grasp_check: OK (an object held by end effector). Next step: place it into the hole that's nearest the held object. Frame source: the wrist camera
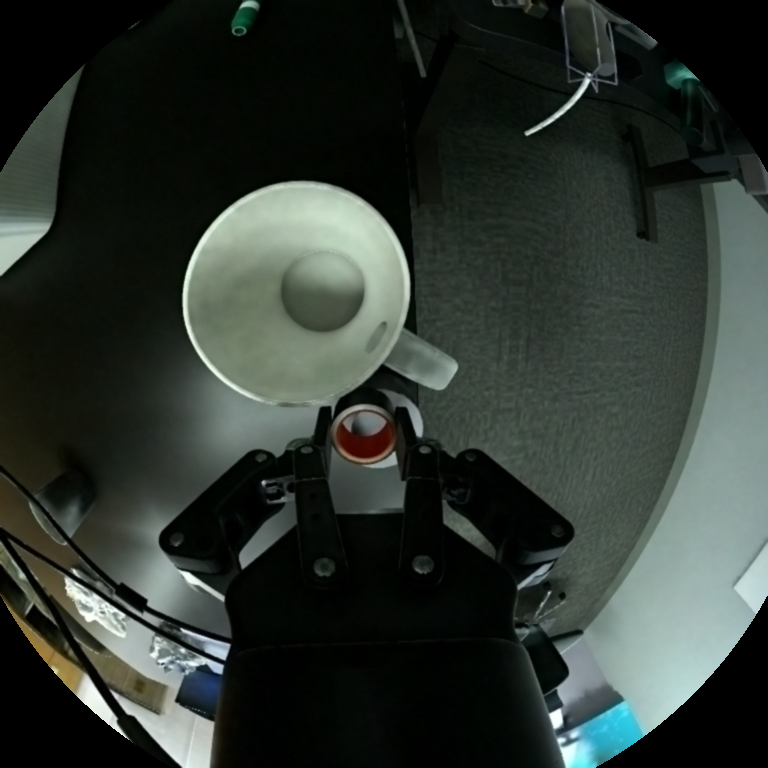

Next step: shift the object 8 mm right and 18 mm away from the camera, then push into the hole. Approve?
Yes. It's already straight, so go ahead.

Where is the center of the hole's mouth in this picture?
(379, 431)

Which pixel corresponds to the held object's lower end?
(364, 415)

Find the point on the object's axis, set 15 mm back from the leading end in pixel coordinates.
(364, 427)

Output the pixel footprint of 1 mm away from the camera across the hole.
1.4

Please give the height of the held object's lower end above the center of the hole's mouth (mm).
12

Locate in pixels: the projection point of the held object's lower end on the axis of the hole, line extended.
(380, 440)

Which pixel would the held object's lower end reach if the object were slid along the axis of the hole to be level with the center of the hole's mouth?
(364, 407)

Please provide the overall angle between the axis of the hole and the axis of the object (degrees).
0
